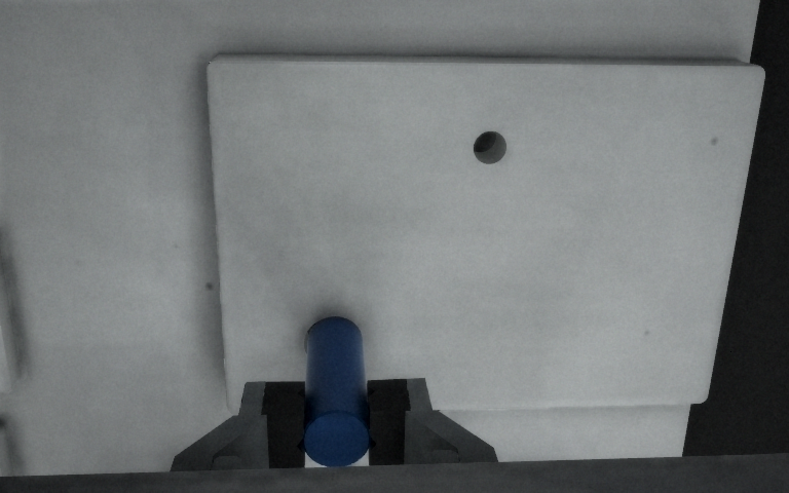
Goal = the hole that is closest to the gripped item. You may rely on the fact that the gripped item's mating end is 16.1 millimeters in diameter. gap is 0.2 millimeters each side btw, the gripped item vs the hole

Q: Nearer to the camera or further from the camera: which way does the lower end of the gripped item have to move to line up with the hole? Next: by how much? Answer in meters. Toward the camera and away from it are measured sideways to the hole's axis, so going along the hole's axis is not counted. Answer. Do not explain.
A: 0.0018 m further

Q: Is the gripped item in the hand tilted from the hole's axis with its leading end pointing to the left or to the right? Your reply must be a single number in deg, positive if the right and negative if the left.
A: 0

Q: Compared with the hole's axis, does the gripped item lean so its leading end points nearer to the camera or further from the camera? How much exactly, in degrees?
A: 0°
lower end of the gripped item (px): (335, 340)
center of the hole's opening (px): (333, 343)
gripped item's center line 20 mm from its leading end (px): (335, 374)
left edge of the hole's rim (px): (304, 344)
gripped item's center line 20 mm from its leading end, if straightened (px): (335, 374)
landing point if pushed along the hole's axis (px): (335, 338)
